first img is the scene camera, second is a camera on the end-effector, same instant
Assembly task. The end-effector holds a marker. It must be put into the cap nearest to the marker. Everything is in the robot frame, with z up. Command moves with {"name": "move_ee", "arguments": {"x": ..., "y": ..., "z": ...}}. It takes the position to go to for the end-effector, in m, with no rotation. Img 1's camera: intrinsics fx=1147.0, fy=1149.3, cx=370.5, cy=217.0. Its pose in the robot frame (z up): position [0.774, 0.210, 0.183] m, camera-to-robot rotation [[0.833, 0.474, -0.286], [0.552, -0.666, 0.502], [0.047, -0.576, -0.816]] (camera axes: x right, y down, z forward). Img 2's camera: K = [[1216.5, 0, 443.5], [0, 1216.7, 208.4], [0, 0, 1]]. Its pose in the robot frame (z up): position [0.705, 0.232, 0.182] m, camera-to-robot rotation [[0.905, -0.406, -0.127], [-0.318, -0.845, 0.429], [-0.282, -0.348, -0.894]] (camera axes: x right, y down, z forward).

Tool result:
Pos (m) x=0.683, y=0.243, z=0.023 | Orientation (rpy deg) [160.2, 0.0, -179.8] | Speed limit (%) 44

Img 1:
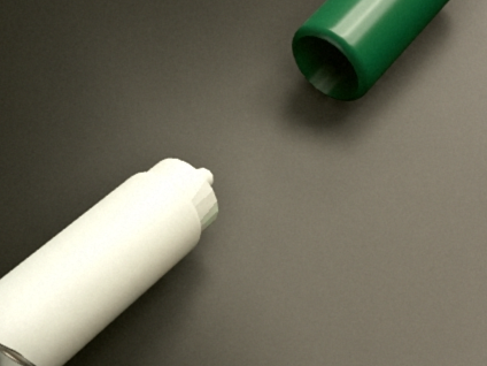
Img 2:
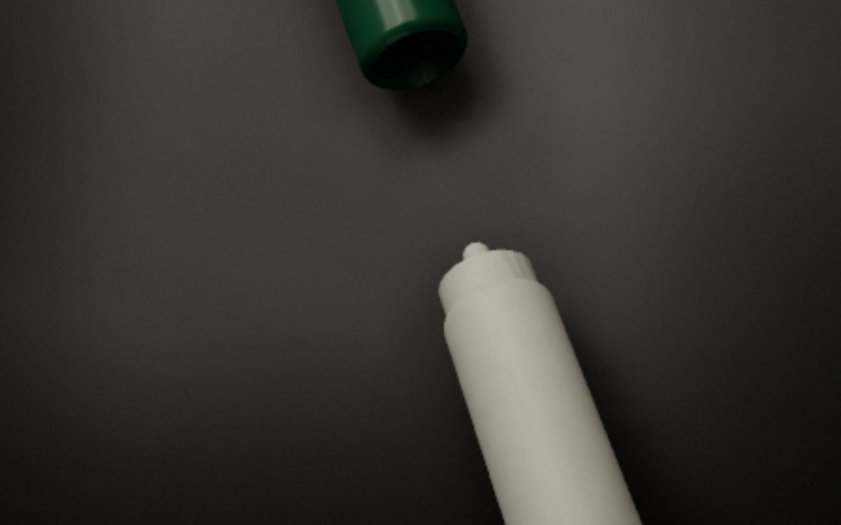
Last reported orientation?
[160.2, 0.0, -179.8]
